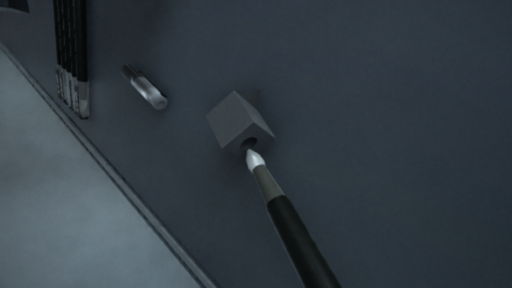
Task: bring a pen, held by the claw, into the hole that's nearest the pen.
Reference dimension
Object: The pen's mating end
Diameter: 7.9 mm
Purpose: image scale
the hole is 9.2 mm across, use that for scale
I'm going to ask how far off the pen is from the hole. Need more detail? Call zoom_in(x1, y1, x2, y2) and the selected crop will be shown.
zoom_in(200, 100, 300, 200)
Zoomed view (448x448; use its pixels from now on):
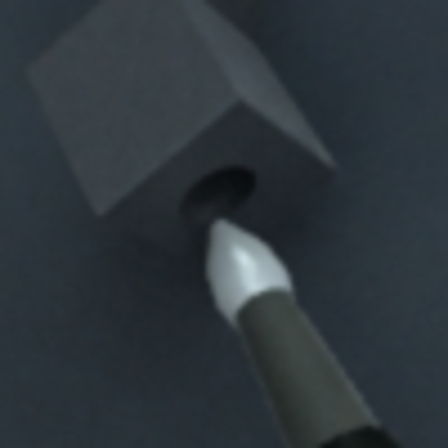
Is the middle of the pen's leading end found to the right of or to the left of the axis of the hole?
Left
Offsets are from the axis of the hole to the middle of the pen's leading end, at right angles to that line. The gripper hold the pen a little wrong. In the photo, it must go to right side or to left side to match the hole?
Right side
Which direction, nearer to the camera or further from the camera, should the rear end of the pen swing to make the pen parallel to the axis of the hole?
Further
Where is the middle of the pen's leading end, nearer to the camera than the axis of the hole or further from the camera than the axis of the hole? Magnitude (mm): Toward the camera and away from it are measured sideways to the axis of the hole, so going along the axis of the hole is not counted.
2 mm further
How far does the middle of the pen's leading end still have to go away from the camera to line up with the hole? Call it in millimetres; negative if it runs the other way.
-2
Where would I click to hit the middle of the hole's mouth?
(217, 195)
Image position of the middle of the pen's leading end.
(218, 226)
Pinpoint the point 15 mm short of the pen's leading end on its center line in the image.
(272, 325)
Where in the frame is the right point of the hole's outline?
(254, 174)
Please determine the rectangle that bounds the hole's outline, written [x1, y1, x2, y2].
[179, 166, 255, 223]
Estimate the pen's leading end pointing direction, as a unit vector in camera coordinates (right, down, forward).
[-0.38, -0.64, 0.67]
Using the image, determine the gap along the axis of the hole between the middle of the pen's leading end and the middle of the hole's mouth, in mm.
2
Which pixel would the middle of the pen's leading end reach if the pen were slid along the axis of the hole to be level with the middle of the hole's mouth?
(210, 213)
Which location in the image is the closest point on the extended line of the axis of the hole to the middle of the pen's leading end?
(225, 209)
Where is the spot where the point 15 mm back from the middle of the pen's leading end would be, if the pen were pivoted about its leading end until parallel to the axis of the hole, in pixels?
(280, 336)
